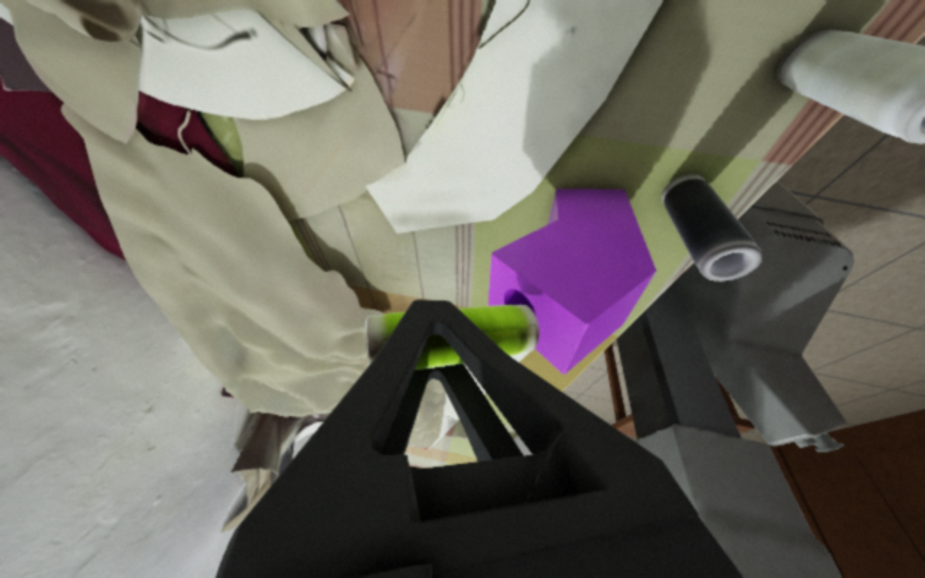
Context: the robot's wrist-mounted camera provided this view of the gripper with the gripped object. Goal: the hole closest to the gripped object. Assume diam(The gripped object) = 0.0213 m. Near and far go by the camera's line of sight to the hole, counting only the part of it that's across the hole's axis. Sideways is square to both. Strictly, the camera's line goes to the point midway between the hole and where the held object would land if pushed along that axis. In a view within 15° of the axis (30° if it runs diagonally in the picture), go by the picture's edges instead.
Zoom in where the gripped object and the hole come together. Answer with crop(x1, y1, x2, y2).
crop(340, 240, 660, 560)
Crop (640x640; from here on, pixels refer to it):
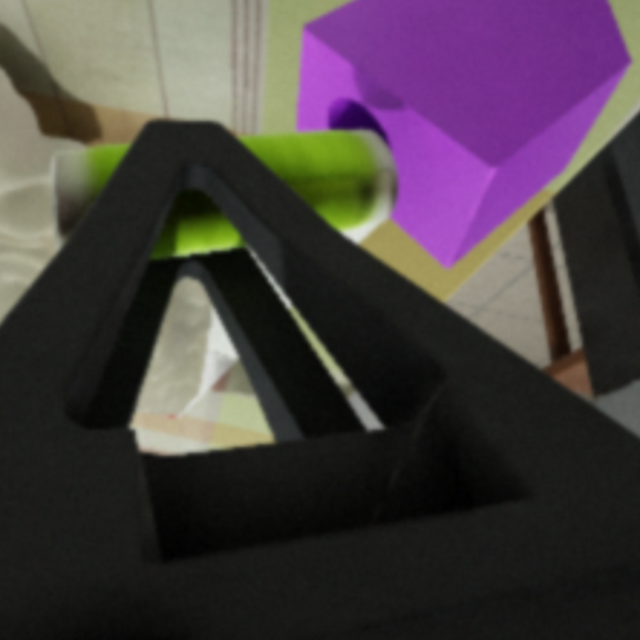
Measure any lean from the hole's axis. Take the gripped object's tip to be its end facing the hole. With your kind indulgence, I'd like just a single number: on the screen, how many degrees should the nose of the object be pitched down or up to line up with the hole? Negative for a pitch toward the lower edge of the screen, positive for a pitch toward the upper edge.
+23°
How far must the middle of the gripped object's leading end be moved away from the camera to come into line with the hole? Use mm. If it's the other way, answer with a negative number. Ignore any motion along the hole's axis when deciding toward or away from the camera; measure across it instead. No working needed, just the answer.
12.3
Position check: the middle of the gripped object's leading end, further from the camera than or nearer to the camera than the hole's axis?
nearer
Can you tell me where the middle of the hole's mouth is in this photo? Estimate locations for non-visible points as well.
(358, 138)
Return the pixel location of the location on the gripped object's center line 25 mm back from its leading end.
(266, 187)
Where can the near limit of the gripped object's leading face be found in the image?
(398, 162)
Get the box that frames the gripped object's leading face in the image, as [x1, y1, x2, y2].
[346, 129, 401, 224]
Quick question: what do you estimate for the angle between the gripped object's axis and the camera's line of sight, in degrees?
56°
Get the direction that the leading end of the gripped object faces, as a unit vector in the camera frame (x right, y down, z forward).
[0.93, -0.04, 0.37]
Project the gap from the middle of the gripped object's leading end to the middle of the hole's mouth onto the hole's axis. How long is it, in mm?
10.6 mm
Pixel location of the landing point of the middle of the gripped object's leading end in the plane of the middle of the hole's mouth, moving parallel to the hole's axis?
(404, 153)
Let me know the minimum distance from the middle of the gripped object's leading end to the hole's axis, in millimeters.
15.2 mm
